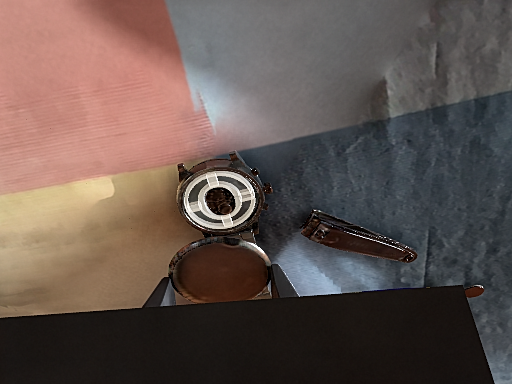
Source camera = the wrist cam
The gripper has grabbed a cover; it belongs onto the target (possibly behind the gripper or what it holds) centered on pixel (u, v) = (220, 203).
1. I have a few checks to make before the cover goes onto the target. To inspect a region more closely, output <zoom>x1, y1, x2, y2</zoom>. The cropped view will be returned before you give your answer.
<zoom>70, 90, 350, 370</zoom>
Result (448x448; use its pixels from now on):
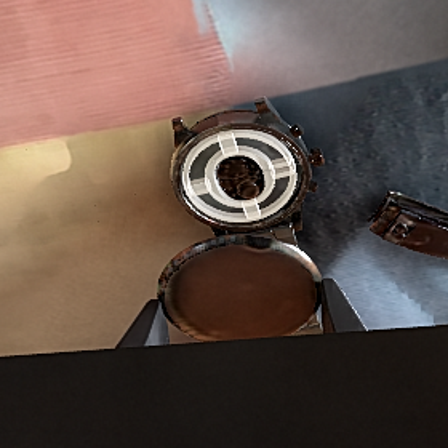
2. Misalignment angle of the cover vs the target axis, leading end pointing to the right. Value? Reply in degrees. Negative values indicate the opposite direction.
1
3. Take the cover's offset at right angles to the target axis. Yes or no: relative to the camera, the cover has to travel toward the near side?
No
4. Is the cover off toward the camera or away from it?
toward
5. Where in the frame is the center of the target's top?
[240, 180]
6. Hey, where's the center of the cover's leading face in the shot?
[241, 291]
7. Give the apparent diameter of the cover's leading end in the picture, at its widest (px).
165 px
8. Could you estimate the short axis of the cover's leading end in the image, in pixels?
111 px
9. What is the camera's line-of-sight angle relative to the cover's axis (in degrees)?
48 degrees
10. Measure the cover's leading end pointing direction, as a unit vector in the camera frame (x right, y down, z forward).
[-0.07, -0.61, 0.79]
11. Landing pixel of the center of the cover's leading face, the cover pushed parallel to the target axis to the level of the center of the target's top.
[238, 154]
